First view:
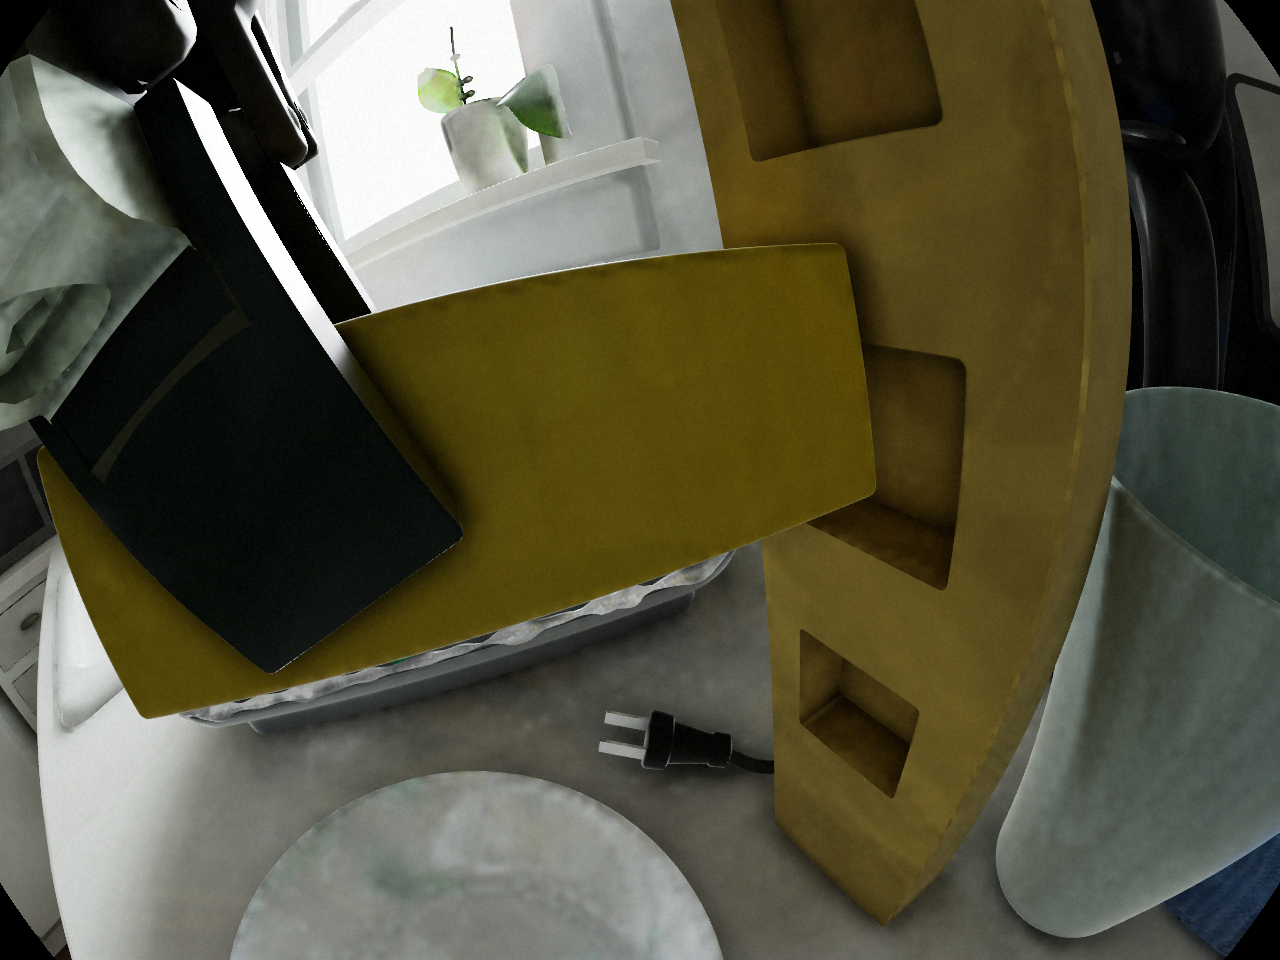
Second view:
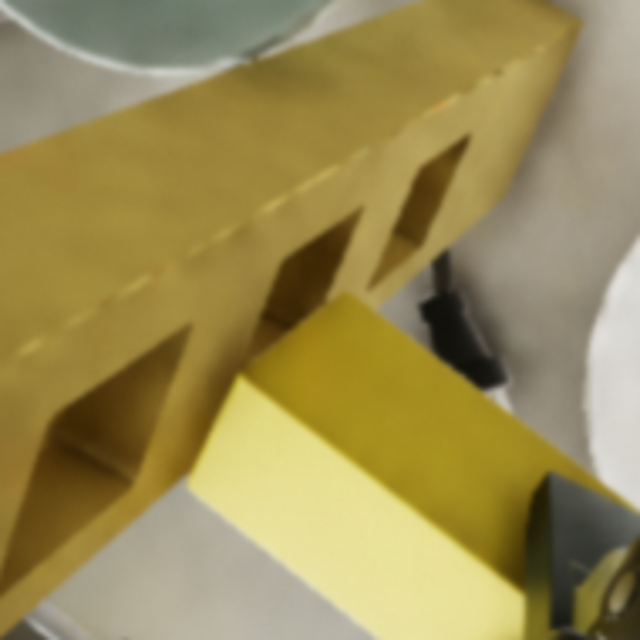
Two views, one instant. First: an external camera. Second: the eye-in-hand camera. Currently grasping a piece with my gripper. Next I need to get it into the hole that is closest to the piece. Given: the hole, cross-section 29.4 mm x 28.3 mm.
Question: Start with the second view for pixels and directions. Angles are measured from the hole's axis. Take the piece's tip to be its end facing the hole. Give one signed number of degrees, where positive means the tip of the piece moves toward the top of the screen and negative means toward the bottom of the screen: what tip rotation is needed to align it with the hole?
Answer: -7
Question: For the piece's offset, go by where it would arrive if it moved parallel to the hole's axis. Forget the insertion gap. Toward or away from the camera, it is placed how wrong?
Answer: Too much toward the camera
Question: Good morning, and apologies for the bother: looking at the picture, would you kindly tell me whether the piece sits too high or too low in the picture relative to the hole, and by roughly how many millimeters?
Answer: Too low, by 12.9 mm
